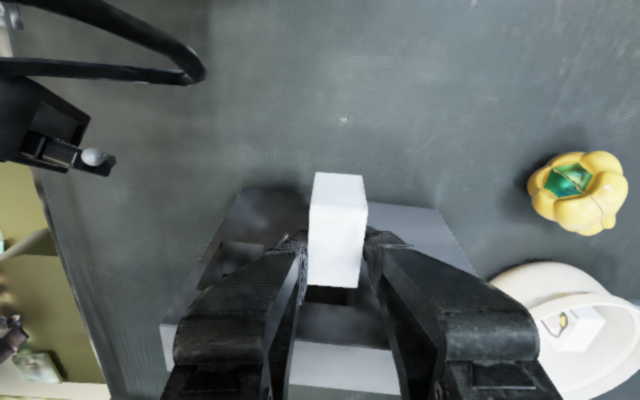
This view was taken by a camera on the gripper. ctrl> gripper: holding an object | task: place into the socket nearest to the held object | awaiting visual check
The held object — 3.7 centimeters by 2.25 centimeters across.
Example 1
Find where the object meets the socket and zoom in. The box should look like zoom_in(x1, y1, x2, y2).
zoom_in(240, 160, 430, 350)
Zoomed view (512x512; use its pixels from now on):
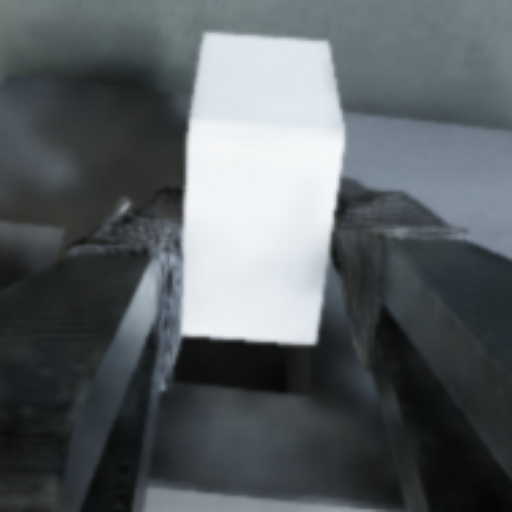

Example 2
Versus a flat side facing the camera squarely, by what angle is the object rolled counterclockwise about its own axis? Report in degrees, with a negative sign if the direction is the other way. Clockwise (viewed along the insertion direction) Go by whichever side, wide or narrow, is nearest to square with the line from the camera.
2

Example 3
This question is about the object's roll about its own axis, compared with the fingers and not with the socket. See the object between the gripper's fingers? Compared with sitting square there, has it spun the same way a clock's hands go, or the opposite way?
It has spun the same way as a clock's hands, by 3°.

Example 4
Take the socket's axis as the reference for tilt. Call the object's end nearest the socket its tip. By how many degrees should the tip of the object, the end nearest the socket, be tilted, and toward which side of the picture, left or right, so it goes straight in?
3° to the left

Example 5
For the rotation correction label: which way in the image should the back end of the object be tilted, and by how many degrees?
Right, 3°

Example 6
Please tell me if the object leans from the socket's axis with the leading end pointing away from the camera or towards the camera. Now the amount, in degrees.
0°

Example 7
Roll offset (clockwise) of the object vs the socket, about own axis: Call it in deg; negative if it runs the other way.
1
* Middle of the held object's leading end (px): (248, 273)
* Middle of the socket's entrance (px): (243, 311)
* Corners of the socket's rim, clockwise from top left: (186, 241), (301, 254), (314, 396), (170, 381)
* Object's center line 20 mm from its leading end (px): (257, 178)
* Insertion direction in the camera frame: [-0.11, 0.88, 0.46]
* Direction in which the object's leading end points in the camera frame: [-0.06, 0.89, 0.45]
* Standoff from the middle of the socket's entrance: 9 mm
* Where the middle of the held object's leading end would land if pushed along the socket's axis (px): (242, 311)
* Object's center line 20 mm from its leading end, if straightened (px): (263, 179)
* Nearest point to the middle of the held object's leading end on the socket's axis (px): (249, 274)
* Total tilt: 3°
